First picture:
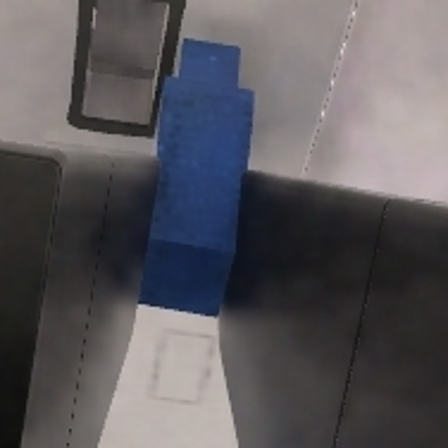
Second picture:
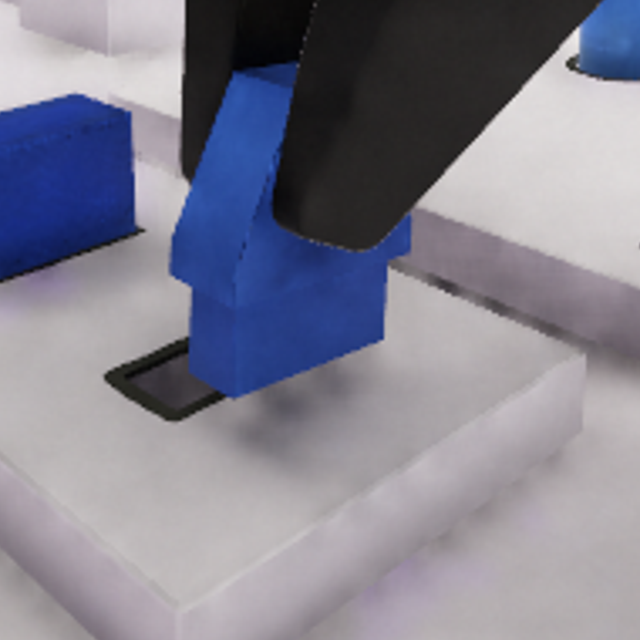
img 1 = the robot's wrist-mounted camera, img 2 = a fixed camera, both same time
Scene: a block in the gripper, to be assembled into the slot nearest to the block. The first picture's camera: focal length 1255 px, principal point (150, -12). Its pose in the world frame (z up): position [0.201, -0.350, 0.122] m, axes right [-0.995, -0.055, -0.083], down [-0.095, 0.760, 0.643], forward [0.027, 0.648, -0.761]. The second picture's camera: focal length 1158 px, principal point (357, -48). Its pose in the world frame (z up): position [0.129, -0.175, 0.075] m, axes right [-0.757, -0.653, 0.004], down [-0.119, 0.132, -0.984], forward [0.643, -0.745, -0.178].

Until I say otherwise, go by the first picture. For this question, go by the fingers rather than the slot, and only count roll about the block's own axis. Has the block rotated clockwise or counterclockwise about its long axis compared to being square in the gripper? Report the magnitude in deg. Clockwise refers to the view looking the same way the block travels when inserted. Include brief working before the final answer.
Across its leading end, its midline runs from (170, 100) to (226, 109)
Square in the fingers, that would run from (170, 100) to (226, 109)
So it's rolled about 0°
Answer: 0°

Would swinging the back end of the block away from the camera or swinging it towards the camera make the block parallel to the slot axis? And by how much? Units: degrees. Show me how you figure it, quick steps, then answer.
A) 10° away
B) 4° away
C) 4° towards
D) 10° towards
If it were straight, the block would be seen about 45° from end-on
It's seen about 41° from end-on
Its back end leans 45 - 41 = 4° towards the camera, so its leading end points away from the camera
Answer: B

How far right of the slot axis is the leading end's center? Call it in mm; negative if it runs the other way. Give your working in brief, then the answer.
Leading end at (198, 105), slot at (123, 64)
Gap along the axis ≈ 3.8 mm
Pushed straight in, it lands at (200, 82)
Its miss has a component of 78.2 px right
Scale that way ≈ 8.5 px/mm
Offset = 78.2 / 8.5 = 9.2 mm
Answer: 9.2

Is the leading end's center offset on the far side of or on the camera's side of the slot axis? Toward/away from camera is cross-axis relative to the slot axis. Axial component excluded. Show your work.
The first picture: leading end at (198, 105), slot at (123, 64)
The second picture: leading end at (289, 355), slot at (234, 352)
Let g be the gap along the axis, d the offset away from the first picture's camera, and s the offset to the right in the first picture
s ≈ 9.2 mm
In the first picture it looks 3.4 mm out along the axis: 0.7 g + 0.72 d - 0.03 s = 3.4
In the second picture it looks -0.5 mm out along the axis: 0.87 g - 0.32 d - 0.36 s = -0.5
Solving: g = 3.8 mm, d = 1.4 mm
Answer: Far side

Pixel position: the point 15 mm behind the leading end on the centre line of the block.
(191, 197)

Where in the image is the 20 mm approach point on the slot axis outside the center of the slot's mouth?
(104, 196)

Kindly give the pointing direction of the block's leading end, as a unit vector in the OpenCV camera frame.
[0.08, -0.58, 0.81]

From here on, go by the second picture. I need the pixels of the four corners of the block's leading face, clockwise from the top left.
(185, 372), (337, 316), (385, 339), (232, 400)

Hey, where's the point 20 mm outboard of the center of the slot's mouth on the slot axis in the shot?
(231, 159)

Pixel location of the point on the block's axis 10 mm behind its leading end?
(294, 250)

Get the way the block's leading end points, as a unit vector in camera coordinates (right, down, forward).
[-0.05, 0.99, 0.11]

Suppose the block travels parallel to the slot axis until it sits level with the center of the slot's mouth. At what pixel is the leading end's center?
(289, 393)

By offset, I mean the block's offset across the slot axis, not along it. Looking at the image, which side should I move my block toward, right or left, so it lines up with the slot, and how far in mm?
Left, 5.2 mm

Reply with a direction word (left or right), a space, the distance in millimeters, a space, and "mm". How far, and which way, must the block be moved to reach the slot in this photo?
left 5.2 mm

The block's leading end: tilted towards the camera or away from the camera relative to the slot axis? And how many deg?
4° towards
